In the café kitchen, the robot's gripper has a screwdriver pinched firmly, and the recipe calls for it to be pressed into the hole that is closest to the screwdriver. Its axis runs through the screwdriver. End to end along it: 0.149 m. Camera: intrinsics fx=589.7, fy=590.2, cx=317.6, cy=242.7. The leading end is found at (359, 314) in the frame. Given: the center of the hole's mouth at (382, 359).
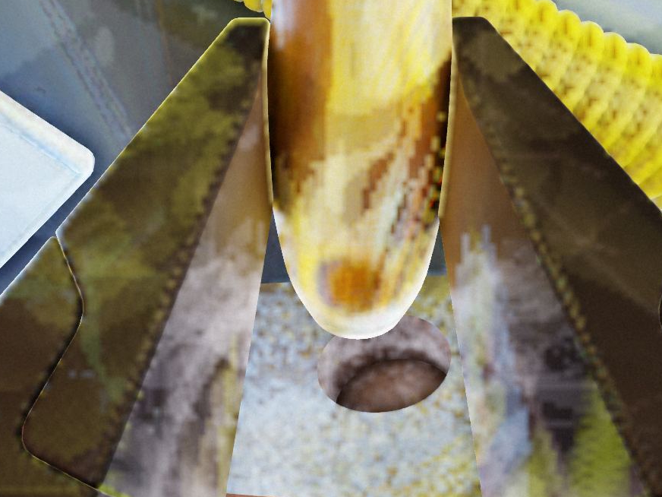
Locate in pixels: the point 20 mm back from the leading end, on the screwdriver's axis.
(358, 201)

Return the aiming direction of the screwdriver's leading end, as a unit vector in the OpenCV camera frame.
[0.05, 0.78, 0.62]

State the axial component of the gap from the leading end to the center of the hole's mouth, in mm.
16.1 mm

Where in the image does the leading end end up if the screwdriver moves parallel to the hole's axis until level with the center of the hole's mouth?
(379, 384)

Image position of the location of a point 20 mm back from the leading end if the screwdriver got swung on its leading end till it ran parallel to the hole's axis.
(326, 203)

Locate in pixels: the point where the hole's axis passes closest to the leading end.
(363, 290)

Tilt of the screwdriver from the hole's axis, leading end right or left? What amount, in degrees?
Left, 11°

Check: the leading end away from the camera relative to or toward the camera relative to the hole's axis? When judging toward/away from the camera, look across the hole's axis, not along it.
Toward

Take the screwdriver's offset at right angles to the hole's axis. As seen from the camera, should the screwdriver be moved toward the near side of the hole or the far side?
far

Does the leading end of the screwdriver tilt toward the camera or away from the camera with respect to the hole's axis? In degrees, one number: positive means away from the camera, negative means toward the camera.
3

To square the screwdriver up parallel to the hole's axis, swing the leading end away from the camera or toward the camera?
Toward

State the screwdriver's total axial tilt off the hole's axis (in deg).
12°
